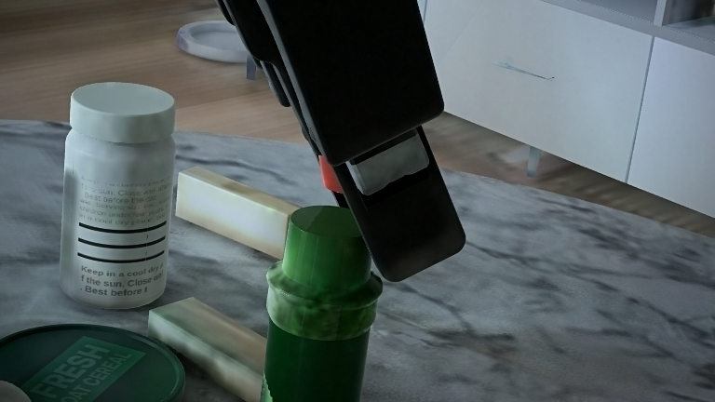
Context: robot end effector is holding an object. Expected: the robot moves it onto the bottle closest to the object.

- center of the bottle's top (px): (332,221)
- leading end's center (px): (371,175)
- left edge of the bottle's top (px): (289,215)
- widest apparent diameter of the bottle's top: 86 px
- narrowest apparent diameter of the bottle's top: 32 px
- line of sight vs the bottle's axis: 68°
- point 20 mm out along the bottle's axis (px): (341,142)
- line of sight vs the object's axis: 68°
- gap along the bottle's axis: 11.2 mm
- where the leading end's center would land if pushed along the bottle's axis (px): (366,218)
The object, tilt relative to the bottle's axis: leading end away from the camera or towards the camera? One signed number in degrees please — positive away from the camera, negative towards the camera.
2
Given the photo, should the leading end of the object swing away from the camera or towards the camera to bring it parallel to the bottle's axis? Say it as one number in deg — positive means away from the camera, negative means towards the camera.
-2
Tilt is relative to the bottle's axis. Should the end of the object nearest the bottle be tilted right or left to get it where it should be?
left
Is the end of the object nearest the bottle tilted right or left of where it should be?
right
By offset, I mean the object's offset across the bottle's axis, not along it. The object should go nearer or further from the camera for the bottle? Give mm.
Nearer, 3.9 mm.
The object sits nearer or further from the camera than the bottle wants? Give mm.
Further, 3.9 mm.
